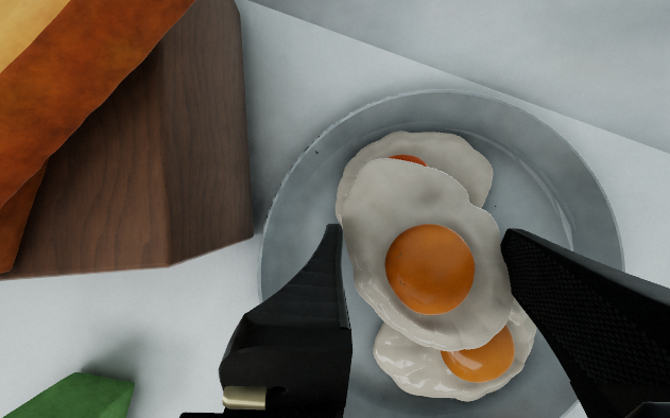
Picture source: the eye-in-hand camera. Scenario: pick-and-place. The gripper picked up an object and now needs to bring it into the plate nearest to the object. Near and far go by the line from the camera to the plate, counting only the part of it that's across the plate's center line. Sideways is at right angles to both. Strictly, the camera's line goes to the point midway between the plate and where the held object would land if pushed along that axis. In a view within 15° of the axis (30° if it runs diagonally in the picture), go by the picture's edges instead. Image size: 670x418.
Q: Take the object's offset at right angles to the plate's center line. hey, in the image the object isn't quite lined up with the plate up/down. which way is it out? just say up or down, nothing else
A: up
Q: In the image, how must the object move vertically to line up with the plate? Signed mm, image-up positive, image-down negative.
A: -5.4 mm
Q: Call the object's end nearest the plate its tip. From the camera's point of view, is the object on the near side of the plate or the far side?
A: The near side.
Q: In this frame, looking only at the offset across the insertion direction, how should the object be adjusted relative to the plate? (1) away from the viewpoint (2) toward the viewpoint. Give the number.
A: 1
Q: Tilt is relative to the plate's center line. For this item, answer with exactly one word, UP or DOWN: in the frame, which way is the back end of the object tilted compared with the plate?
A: UP
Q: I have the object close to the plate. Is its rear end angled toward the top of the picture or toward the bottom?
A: Top
